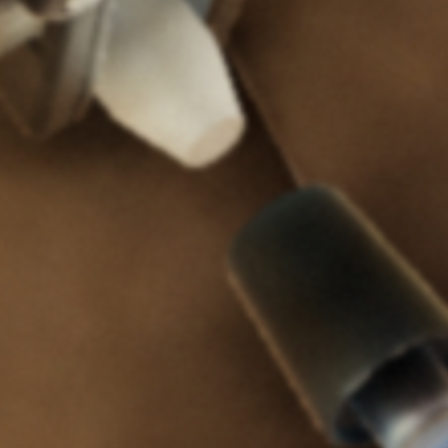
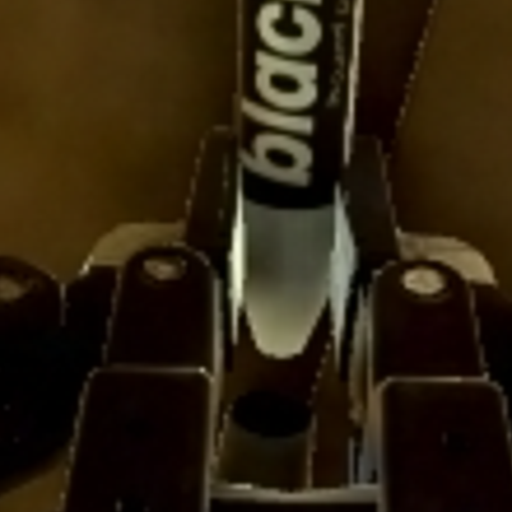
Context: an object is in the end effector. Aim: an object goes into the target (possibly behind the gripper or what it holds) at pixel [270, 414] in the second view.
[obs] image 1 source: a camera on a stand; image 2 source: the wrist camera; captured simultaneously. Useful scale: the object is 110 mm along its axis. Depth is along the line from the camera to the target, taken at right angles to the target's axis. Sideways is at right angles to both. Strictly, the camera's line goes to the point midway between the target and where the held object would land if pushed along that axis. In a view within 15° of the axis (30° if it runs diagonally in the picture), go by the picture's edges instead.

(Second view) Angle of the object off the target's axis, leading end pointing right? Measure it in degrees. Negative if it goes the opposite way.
4

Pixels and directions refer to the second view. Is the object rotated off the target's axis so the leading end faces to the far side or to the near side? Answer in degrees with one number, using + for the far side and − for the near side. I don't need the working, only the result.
5

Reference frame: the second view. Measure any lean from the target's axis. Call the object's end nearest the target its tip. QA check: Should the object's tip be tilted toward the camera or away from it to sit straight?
The tip should be tilted 5° toward the camera.

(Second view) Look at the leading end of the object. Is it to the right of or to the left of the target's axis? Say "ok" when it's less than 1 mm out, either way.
ok
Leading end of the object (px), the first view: [215, 141]
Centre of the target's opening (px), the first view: [284, 234]
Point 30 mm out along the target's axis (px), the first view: [144, 46]
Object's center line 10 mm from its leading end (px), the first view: [164, 78]
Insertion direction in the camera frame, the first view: [0.52, 0.75, -0.42]
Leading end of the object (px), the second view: [280, 343]
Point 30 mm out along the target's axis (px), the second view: [293, 258]
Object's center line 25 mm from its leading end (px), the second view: [288, 208]
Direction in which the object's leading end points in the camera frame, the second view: [-0.04, 0.96, 0.26]
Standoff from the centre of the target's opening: 14.4 mm
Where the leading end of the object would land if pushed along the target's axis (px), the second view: [270, 415]
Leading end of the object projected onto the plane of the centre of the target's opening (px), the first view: [283, 233]

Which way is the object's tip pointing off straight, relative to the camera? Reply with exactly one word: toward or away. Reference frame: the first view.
away
